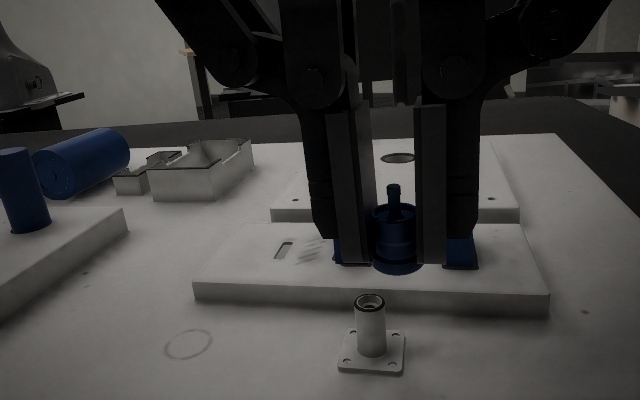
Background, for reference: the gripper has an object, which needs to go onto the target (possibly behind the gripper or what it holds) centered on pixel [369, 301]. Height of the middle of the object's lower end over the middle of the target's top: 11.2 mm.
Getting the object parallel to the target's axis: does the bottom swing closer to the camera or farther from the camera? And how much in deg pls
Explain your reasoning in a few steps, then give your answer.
If it were straight, the object would be seen about 61° from end-on
It's seen about 60° from end-on
Its tail end leans 61 - 60 = 1° closer to the camera, so its bottom points farther from the camera
So: 1° closer
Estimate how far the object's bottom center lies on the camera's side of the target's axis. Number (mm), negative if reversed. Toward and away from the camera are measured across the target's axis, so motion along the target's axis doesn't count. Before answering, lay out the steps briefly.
Bottom at (397, 262), target at (369, 301)
Gap along the axis ≈ 11.2 mm
Pushed straight on, it lands at (399, 299)
Its miss has a component of 1.7 px farther from the camera
Scale that way ≈ 2.09 px/mm
Offset = 1.7 / 2.09 = 0.8 mm
So: -0.8
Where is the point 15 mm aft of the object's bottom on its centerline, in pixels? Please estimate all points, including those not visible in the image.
(394, 210)
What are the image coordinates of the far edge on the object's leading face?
(396, 250)
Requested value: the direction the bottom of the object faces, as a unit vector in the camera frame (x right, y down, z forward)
[0.11, 0.92, 0.37]
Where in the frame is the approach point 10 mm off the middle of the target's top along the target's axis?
(367, 269)
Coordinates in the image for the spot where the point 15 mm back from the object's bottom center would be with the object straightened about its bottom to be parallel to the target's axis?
(395, 209)
